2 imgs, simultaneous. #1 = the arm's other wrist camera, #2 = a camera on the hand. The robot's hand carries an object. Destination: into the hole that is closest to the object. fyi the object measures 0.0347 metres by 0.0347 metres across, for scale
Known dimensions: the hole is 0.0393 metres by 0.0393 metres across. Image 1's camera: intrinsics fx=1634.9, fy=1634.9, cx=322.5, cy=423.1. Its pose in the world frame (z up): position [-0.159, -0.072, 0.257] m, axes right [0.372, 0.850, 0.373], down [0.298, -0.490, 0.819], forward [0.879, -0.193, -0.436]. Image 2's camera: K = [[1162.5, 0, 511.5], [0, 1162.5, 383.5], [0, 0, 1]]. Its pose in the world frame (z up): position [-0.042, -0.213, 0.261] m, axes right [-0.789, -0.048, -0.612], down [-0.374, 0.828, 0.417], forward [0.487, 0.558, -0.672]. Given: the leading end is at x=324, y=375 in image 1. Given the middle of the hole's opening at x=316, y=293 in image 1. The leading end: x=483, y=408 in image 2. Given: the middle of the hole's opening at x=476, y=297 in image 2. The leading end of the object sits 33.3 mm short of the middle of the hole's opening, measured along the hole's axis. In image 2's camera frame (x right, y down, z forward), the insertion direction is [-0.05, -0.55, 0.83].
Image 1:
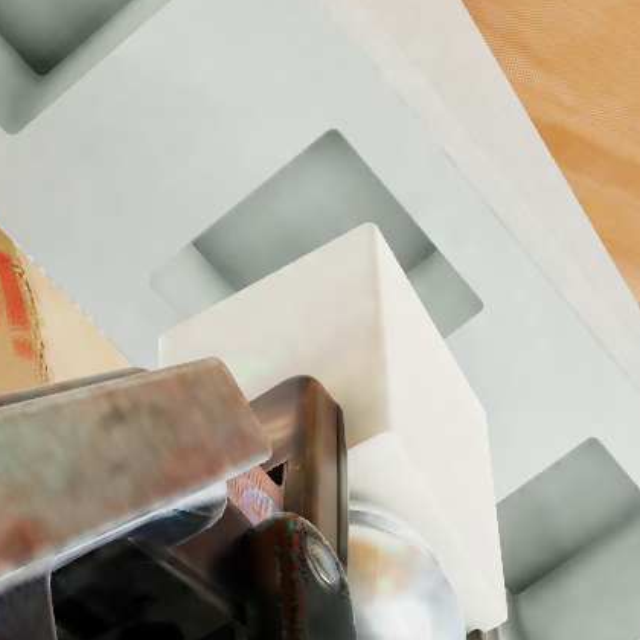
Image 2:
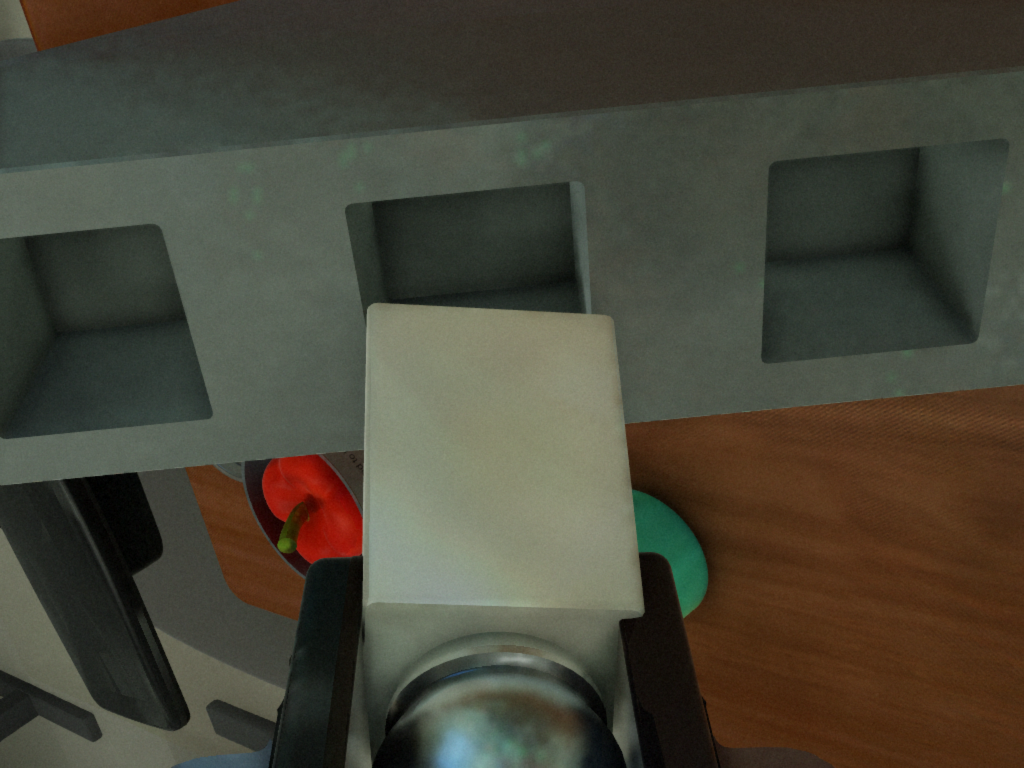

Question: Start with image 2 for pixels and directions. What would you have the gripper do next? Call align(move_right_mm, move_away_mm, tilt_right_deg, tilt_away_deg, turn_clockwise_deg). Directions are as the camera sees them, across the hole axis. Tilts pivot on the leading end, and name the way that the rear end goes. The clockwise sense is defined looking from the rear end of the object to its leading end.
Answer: align(-0.2, -0.2, 0, 1, -10)
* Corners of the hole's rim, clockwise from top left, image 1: x=143, y=279, x=334, y=124, x=487, y=306, x=301, y=447
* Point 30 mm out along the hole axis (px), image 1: x=323, y=368
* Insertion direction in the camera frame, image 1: [-0.03, -0.43, 0.90]
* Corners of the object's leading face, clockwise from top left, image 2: x=367, y=300, x=614, y=313, x=585, y=504, x=363, y=496
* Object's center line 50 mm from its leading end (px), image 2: x=493, y=659
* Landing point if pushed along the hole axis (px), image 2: x=477, y=298
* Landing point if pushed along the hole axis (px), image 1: x=316, y=291
